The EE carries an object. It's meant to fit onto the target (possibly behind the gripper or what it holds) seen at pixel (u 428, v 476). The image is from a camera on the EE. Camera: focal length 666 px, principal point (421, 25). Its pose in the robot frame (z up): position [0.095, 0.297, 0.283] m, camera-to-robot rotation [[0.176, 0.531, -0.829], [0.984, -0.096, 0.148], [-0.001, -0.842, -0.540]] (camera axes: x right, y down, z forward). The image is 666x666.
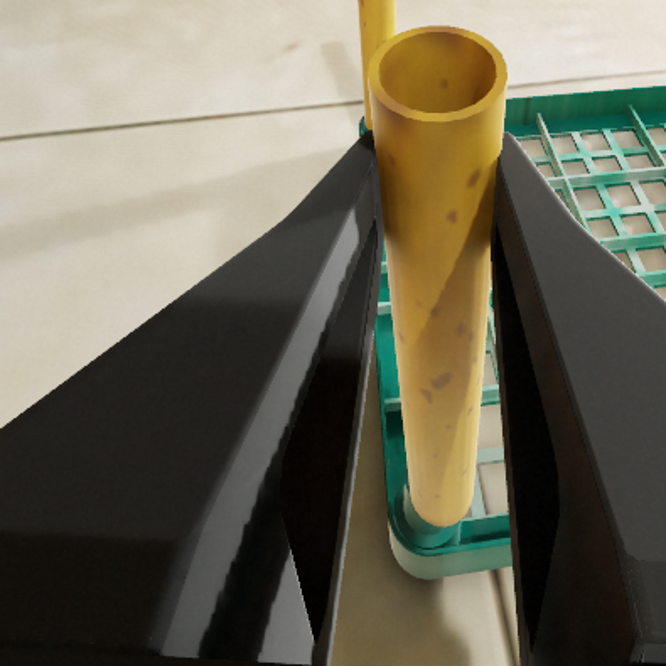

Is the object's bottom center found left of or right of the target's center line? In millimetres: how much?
4.4 mm right
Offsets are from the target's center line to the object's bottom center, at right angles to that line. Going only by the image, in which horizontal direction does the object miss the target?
Rightward
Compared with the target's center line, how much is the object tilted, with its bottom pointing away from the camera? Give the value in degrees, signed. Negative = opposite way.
+7
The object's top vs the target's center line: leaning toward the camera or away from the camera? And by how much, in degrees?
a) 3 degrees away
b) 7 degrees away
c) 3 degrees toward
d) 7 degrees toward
d
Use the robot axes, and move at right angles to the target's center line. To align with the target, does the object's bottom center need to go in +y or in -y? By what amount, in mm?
3.0 mm -y
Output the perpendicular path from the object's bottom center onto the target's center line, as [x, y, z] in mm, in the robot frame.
[-6.6, -3.0, 0.0]
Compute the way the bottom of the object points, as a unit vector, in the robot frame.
[-0.11, 0.04, -0.99]
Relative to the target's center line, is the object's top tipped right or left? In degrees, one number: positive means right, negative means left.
-1
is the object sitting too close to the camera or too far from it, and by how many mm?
too close to the camera, 5.8 mm
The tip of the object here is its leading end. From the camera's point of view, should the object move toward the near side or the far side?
Toward the far side.
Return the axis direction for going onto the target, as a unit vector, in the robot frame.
[0.00, 0.00, -1.00]
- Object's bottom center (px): (441, 488)
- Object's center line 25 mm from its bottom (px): (441, 459)
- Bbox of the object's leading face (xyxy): [410, 452, 473, 526]
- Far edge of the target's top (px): (428, 450)
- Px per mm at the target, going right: 3.1
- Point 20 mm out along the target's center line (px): (428, 445)
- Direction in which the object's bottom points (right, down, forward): [0.02, 0.77, 0.64]
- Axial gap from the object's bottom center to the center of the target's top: 5.9 mm
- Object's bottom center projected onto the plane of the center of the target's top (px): (441, 497)
